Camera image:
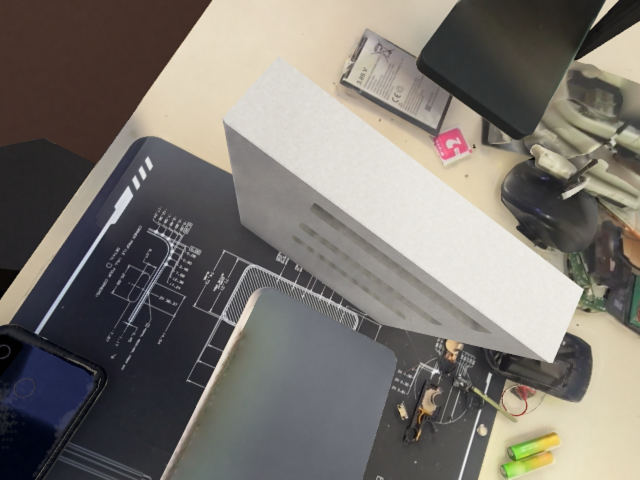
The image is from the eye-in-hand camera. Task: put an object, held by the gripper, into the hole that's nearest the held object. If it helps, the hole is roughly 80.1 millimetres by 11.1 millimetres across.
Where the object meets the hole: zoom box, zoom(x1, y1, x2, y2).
zoom(150, 110, 520, 480)
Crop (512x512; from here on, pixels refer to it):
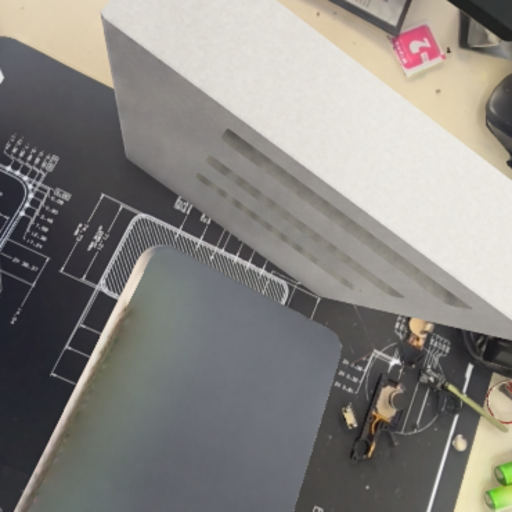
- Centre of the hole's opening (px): (304, 229)
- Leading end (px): (254, 291)
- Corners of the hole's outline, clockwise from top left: (209, 154), (407, 298), (389, 296), (205, 161)
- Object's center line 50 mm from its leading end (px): (190, 455)
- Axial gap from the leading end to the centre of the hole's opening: 26.0 mm
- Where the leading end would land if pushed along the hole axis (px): (296, 225)
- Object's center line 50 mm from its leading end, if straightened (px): (162, 434)
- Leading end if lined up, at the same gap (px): (262, 295)
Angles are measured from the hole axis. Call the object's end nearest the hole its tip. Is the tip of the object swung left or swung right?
It's swung left.
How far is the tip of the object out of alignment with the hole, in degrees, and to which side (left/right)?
11 degrees, left
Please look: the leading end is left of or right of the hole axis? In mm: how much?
Left, 2.8 mm
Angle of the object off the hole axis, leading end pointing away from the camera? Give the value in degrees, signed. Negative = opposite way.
4
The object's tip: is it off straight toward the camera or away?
Away, by 4°.
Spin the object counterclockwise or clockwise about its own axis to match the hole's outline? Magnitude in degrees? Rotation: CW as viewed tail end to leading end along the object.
Counterclockwise, 15°
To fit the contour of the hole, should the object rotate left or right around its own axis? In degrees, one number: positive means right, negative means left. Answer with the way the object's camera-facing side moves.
-15
